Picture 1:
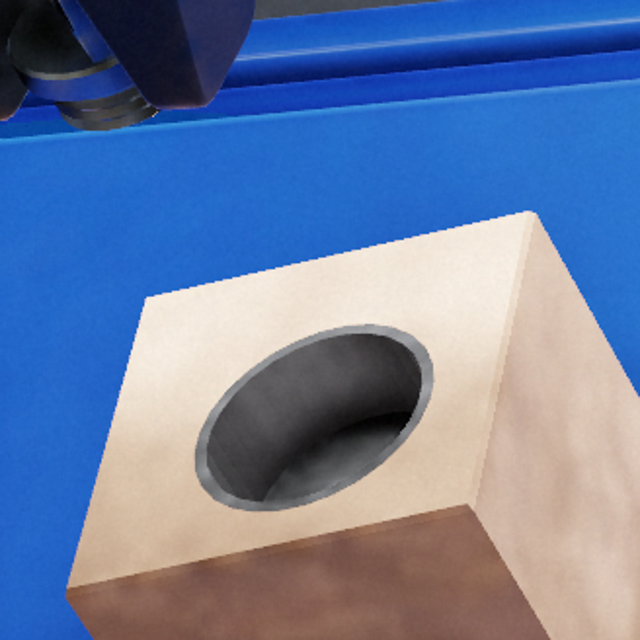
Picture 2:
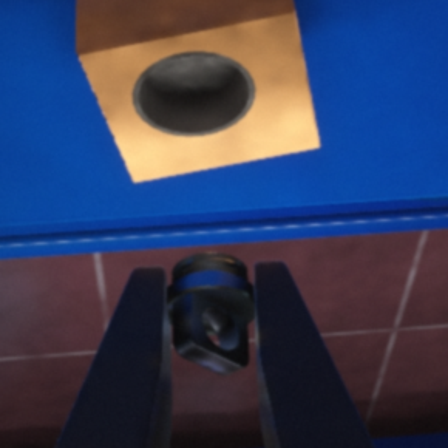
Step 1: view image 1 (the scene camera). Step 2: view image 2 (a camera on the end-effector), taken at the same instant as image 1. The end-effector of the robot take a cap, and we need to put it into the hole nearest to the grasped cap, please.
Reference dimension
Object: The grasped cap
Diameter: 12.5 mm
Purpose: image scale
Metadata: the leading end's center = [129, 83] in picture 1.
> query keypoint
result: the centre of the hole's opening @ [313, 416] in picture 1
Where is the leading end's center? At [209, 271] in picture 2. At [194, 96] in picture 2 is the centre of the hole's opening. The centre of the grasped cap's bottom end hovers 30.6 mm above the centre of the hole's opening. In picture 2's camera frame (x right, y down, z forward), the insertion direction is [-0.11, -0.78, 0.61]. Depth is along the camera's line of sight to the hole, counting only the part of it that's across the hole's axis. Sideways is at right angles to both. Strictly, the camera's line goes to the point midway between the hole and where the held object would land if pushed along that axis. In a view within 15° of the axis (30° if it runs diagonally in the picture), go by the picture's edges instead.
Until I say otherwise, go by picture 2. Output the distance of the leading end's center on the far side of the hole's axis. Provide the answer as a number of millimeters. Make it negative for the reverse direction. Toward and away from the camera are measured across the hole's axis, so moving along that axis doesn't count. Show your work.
Picture 2: leading end at [209, 271], hole at [194, 96]
Picture 1: leading end at [129, 83], hole at [313, 416]
Let g be the gap along the axis, d the offset away from picture 2's camera, and s the offset to the right in picture 2
s ≈ -0.1 mm
In picture 2 it looks 23.6 mm out along the axis: 0.73 g + 0.69 d = 23.6
In picture 1 it looks 1.2 mm across the axis (right is positive): 0.63 d - 0.78 s = 1.2
Solving: g = 30.6 mm, d = 1.8 mm
Answer: 1.8
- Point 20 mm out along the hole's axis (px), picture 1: [189, 215]
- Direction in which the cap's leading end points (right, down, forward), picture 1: [0.26, 0.68, 0.69]
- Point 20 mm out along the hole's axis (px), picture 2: [203, 200]
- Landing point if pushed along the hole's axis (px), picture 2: [194, 104]
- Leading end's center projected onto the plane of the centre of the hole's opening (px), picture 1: [322, 397]

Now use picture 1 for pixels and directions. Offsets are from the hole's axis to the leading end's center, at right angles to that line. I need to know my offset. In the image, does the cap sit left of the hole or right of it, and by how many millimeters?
Right of it, 1.2 mm
